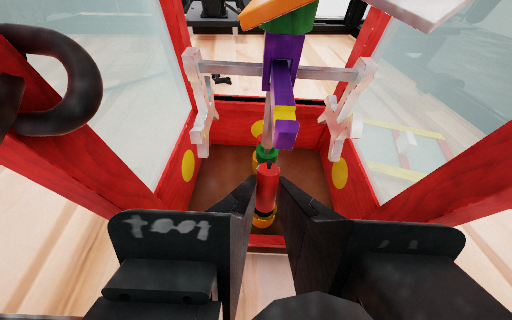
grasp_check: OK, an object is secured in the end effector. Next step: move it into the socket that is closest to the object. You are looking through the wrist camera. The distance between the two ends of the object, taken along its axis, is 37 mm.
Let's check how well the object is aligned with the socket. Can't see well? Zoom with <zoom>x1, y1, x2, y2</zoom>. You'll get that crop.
<zoom>210, 140, 320, 250</zoom>
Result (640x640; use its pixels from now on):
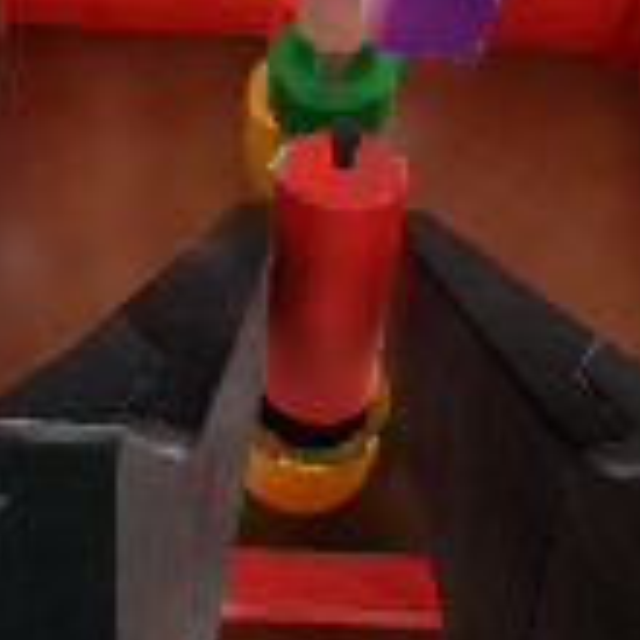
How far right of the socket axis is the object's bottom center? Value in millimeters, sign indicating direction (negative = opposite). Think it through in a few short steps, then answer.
Bottom at (316, 380), socket at (310, 387)
Gap along the axis ≈ 4.2 mm
Pushed straight in, it lands at (314, 394)
Its miss has a component of 4.9 px right
Scale that way ≈ 8.07 px/mm
Offset = 4.9 / 8.07 = 0.6 mm
Final answer: +0.6
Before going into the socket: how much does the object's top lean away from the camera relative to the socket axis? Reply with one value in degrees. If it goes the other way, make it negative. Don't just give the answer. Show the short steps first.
If it were straight, the object would be seen about 23° from end-on
It's seen about 43° from end-on
Its top leans 43 - 23 = 20° away from the camera, so its bottom points toward the camera
Final answer: +20
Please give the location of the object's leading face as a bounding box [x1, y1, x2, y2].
[258, 338, 374, 427]
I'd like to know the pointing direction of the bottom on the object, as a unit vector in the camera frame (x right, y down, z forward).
[-0.06, 0.85, 0.53]
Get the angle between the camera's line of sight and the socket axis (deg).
23°
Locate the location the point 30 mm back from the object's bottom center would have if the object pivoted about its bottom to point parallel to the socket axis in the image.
(339, 255)
